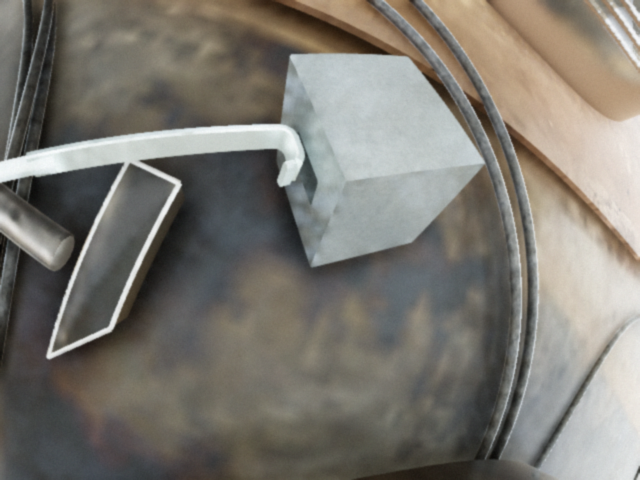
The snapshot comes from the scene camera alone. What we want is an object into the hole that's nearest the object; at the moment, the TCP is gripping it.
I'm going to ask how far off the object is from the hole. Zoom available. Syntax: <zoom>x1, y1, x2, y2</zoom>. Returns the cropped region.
<zoom>10, 0, 370, 360</zoom>
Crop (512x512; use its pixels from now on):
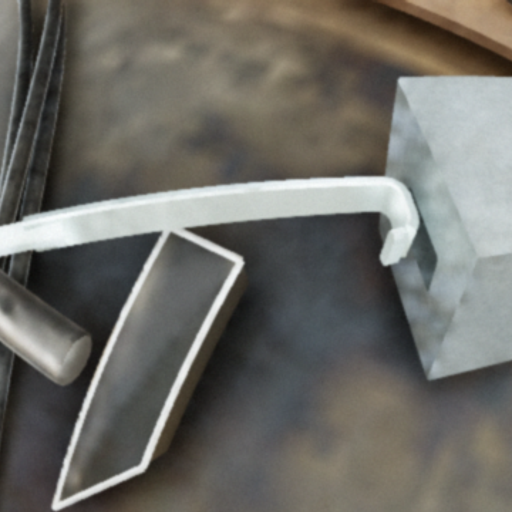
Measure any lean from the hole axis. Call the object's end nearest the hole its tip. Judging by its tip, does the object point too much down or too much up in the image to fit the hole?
down
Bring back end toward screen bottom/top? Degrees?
Toward screen bottom, 5°
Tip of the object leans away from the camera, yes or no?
Yes
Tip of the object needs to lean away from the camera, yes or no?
No
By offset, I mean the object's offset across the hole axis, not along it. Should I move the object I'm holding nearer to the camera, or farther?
I should move it farther.
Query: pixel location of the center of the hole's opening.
(418, 238)
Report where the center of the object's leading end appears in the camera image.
(409, 218)
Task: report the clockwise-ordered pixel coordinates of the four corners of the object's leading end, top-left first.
(406, 179), (425, 229), (412, 257), (395, 209)
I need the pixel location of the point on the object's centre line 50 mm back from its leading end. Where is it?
(131, 244)
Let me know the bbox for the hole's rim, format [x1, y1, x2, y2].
[402, 184, 438, 293]
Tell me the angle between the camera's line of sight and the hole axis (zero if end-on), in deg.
74 degrees
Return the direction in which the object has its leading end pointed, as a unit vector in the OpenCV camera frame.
[0.90, -0.14, 0.41]
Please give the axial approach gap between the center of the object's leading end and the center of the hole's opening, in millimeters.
3 mm
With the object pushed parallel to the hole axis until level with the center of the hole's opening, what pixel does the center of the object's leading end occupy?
(423, 216)
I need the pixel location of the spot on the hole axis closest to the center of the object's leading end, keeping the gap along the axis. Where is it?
(405, 240)
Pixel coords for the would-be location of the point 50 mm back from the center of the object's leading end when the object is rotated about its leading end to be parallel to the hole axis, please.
(143, 270)
